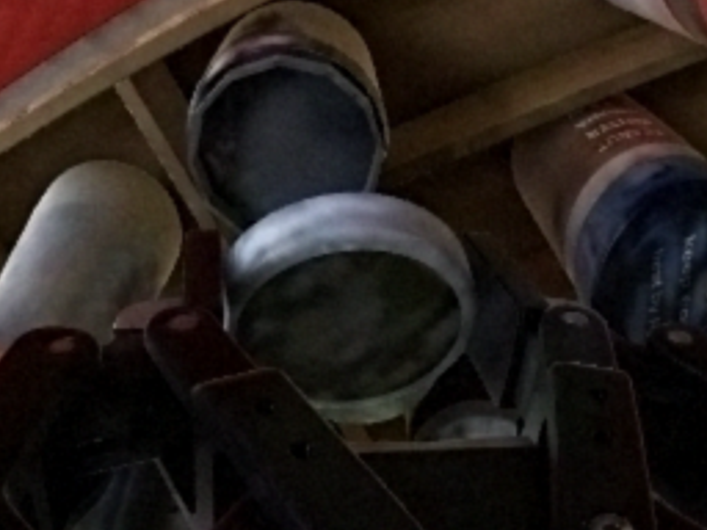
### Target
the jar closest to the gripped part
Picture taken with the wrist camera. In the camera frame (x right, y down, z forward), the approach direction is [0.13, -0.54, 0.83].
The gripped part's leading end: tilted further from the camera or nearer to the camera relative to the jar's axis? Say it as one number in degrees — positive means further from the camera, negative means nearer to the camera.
-18
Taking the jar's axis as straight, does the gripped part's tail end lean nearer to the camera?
no
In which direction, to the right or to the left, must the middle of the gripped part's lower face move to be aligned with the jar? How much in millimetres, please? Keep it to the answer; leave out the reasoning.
left, 14.5 mm
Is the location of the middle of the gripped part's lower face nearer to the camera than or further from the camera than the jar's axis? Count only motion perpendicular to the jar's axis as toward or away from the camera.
further
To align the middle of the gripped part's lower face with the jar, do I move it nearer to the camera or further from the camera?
nearer
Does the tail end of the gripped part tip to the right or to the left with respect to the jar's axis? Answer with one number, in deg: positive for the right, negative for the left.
6
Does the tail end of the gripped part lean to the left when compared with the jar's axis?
no
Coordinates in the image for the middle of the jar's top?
[284, 157]
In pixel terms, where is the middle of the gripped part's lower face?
[342, 291]
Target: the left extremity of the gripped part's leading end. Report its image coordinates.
[213, 295]
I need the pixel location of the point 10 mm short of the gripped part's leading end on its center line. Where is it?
[348, 326]
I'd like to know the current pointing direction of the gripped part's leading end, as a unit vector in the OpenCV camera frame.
[0.01, -0.77, 0.64]
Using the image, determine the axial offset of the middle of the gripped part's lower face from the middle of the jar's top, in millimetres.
36.8 mm
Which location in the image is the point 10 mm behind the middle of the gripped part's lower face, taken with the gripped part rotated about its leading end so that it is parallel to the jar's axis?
[343, 314]
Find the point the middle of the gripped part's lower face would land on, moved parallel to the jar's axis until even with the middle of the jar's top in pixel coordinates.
[340, 223]
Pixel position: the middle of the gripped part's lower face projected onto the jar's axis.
[276, 213]
